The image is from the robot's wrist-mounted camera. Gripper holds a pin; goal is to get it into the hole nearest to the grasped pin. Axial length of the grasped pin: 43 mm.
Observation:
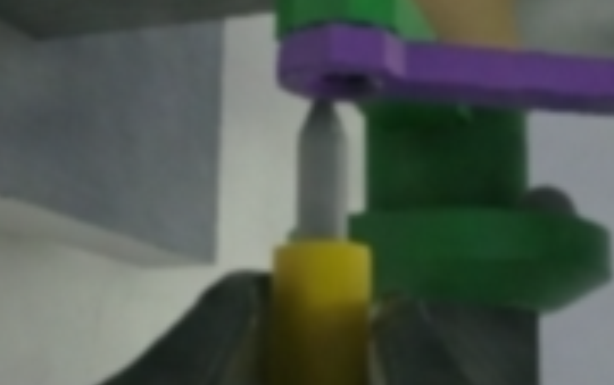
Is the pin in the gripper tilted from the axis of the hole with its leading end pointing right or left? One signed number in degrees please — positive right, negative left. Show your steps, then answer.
Leading end at (323, 100)
30 mm back along its center line: (321, 308)
If it were straight, that would be at (319, 311)
The difference has a component of 2.3 px right
At about 7.36 px/mm, that's 2.3 / 7.36 = 0.3 mm
Its tail end leans asin(0.3 / 30) = 1° that way, so its leading end points left
=> -1

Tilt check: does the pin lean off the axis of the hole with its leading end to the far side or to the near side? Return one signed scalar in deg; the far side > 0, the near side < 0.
5

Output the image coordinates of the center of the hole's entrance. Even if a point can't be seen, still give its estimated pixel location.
(342, 84)

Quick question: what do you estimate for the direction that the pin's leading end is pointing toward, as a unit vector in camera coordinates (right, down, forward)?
[0.00, -0.96, 0.29]

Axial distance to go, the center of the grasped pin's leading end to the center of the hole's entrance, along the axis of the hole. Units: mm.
2.2 mm

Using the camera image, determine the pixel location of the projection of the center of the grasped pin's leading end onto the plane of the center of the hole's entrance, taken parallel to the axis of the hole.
(323, 85)

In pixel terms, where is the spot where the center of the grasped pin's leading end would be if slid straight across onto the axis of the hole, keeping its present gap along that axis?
(342, 99)
